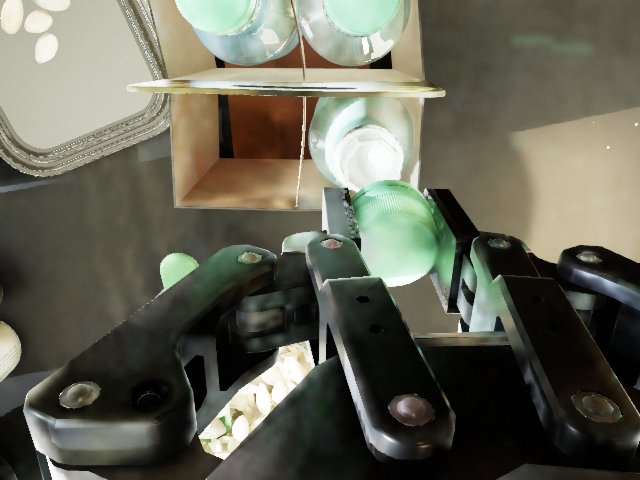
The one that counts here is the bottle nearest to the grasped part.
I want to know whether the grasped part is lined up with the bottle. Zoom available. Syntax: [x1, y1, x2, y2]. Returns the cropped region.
[320, 110, 500, 290]
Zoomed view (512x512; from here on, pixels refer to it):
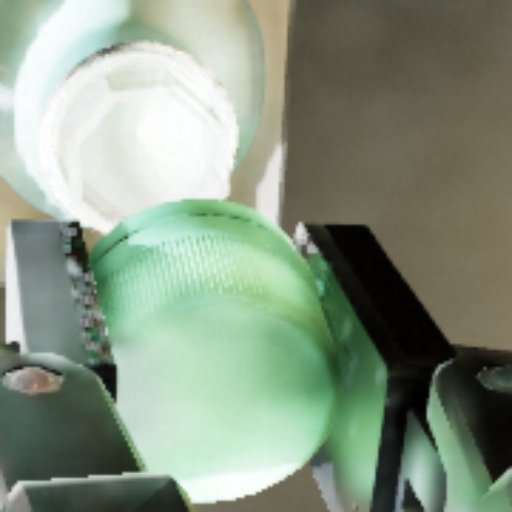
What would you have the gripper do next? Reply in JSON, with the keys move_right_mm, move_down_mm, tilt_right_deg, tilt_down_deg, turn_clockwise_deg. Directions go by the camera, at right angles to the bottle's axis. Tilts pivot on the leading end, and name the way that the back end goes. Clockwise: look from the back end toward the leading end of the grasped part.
{"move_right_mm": -2.1, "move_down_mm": -7.4, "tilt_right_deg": -3, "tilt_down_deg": -17, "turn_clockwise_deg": 0}
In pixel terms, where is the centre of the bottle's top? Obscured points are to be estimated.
(148, 168)
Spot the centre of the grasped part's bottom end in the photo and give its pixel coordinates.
(187, 299)
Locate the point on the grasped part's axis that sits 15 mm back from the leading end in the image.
(209, 384)
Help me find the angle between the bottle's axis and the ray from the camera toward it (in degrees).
12.5 degrees
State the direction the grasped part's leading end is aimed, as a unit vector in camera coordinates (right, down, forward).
[-0.05, -0.59, 0.80]
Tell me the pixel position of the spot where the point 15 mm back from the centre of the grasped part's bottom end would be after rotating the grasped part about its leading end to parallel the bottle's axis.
(203, 342)
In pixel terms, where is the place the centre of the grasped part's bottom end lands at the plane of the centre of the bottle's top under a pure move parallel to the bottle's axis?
(162, 226)
